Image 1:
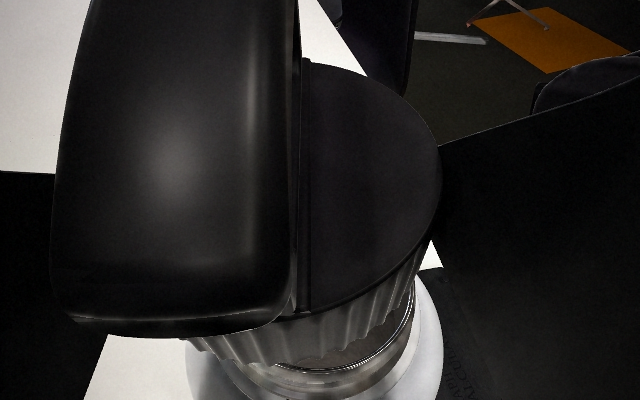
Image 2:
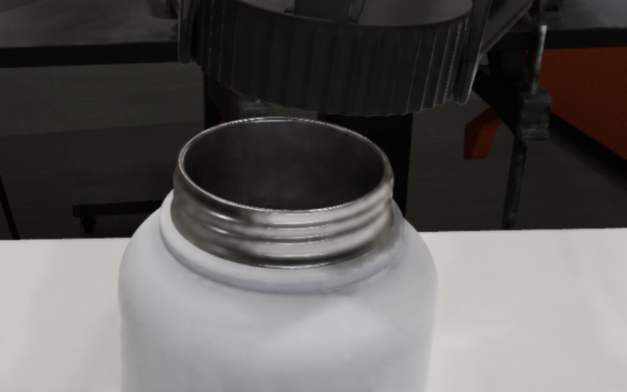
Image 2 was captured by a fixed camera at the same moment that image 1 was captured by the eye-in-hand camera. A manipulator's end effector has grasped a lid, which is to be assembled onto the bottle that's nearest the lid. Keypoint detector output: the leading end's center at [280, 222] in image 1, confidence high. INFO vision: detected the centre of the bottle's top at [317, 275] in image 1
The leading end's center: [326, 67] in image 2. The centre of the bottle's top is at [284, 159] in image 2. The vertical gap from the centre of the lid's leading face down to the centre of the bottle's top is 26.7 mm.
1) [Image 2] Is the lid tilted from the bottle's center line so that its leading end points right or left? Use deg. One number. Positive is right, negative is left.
-4.0
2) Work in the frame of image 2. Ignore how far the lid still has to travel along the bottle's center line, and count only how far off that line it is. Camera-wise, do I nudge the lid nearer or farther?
nearer
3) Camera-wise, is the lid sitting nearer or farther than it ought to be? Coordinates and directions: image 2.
farther
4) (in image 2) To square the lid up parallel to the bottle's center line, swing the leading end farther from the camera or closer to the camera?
Farther
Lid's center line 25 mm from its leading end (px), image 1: [267, 147]
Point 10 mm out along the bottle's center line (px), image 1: [318, 255]
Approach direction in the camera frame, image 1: [-0.03, 0.67, 0.74]
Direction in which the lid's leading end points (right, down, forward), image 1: [0.03, 0.62, 0.78]
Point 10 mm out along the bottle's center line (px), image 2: [285, 125]
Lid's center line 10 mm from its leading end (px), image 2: [330, 30]
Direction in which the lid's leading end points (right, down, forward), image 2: [-0.12, 0.90, 0.42]
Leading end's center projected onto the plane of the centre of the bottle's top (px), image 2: [320, 160]
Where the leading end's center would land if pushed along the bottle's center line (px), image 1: [284, 281]
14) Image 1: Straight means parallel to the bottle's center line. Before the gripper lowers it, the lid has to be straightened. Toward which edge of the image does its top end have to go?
Right
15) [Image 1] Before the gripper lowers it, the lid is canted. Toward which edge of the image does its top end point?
Left
